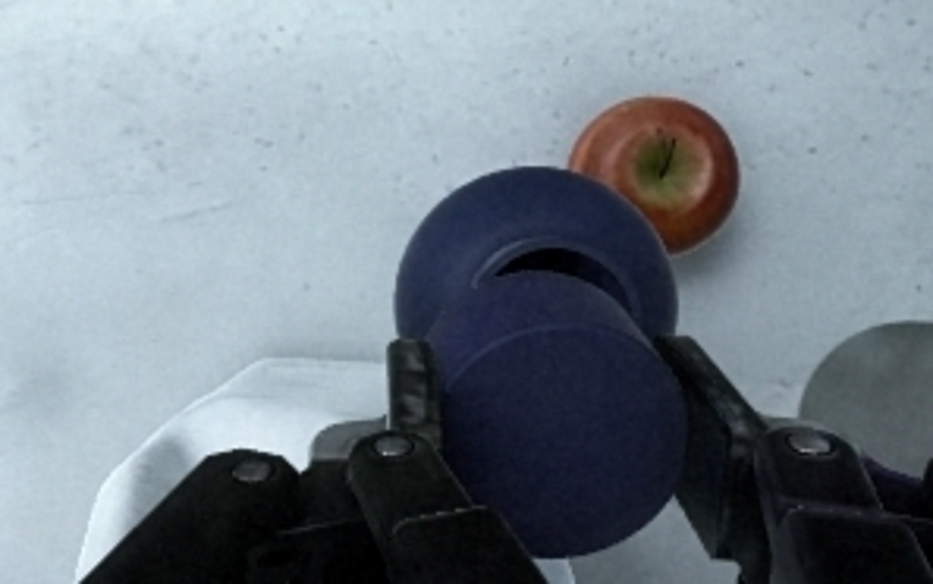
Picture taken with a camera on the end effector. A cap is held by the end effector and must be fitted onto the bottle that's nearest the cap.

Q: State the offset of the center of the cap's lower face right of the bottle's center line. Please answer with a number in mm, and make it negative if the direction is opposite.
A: -7.0
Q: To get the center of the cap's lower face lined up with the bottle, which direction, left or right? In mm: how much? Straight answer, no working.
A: right, 7.0 mm
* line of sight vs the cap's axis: 26°
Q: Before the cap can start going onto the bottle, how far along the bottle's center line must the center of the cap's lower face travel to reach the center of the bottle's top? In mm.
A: Can't tell exactly when looking along the axis: roughly 13 to 35 mm. A side view would settle it.
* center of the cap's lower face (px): [529, 377]
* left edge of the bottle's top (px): [465, 323]
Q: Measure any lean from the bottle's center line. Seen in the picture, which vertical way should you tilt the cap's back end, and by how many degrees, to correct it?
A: Up, 15°
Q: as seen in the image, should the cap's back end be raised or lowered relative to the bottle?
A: it should be raised.
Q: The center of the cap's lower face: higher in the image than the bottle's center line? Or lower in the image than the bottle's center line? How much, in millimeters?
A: lower, 7.3 mm
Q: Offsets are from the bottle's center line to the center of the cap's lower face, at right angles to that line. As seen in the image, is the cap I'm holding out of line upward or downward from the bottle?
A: downward
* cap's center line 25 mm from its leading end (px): [555, 440]
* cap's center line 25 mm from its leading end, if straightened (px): [543, 402]
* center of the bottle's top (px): [553, 324]
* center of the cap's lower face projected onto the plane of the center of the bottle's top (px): [519, 358]
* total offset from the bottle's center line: 10.1 mm
